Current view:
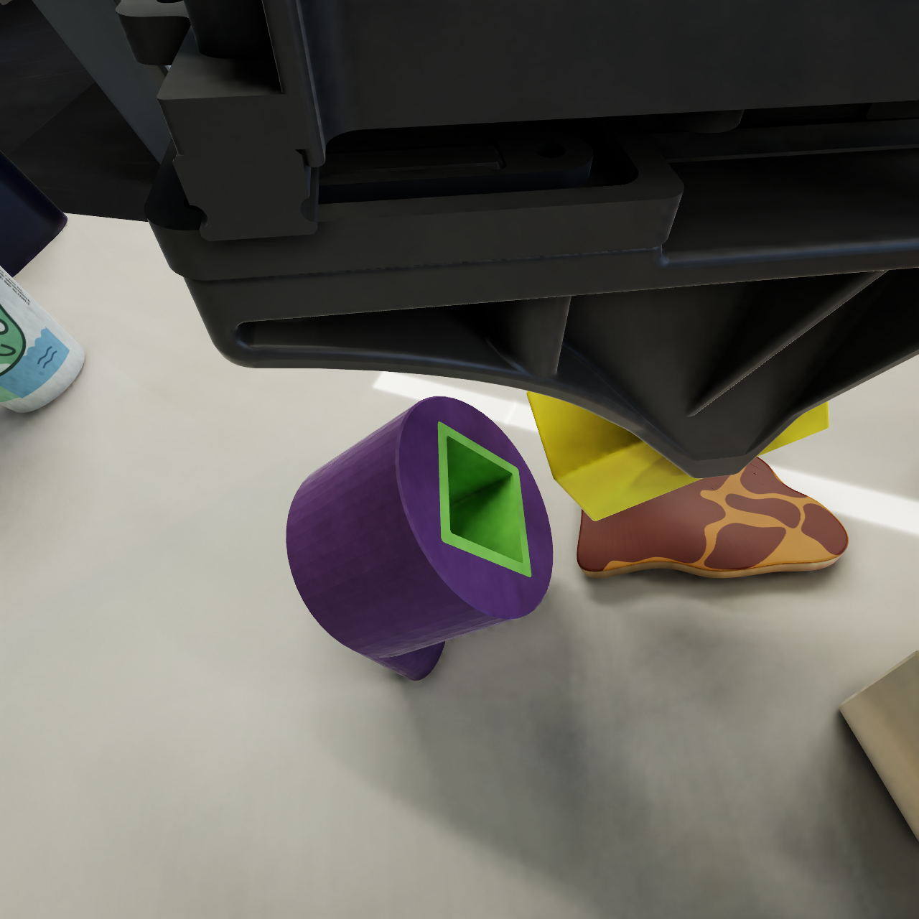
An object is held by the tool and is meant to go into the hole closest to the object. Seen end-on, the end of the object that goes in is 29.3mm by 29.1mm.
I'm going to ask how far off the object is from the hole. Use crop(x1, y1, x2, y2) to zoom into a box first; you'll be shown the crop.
crop(440, 330, 690, 580)
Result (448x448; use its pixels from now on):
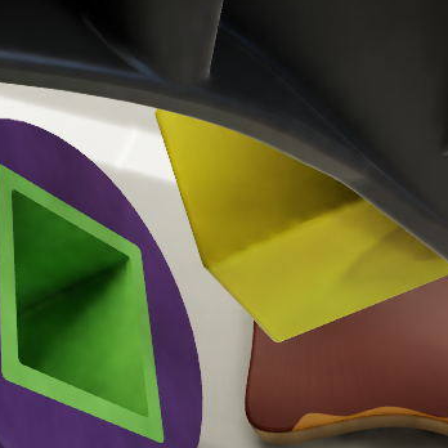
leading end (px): (214, 229)
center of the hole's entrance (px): (80, 304)
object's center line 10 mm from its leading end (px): (276, 200)
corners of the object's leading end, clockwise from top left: (151, 108), (224, 198), (276, 345), (202, 268)
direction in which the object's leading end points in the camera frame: [-0.84, 0.42, 0.34]
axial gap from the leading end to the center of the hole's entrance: 22.9 mm
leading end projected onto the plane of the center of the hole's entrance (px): (98, 285)
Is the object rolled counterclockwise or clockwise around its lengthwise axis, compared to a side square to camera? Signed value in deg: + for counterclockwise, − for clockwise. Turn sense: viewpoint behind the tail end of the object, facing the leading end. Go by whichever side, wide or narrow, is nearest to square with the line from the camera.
-33.7
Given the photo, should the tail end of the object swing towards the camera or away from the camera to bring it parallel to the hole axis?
towards
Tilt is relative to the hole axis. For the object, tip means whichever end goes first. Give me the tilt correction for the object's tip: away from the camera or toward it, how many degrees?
Away from the camera, 13.6°
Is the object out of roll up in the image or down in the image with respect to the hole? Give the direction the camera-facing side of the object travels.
down
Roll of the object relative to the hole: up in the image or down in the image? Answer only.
down
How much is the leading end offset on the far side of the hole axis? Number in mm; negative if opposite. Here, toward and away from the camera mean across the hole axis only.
7.2
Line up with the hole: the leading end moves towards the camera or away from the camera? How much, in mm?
7.2 mm towards
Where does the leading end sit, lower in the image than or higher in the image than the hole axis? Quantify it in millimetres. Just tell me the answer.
1.4 mm higher
